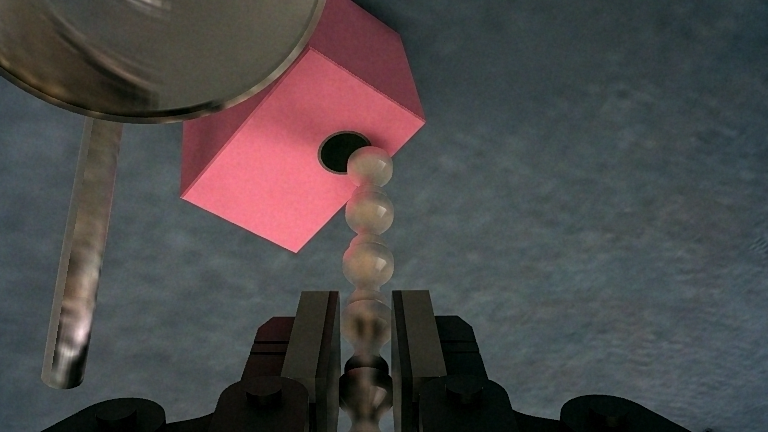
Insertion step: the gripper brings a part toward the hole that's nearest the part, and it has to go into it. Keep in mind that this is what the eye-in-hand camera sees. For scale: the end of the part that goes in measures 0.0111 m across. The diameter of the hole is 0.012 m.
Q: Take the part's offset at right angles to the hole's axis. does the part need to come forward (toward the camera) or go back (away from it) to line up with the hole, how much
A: forward, 1.2 mm

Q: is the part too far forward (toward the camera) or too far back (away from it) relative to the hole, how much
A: too far back, 1.2 mm

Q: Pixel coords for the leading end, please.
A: (370, 161)

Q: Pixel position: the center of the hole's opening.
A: (345, 153)

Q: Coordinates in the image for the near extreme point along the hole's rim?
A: (340, 133)

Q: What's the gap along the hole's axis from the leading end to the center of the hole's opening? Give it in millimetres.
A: 3.6 mm

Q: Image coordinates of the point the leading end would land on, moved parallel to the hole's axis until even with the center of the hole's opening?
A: (368, 152)

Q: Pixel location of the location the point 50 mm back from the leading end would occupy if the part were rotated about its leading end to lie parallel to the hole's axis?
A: (403, 317)

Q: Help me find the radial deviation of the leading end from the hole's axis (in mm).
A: 5.7 mm
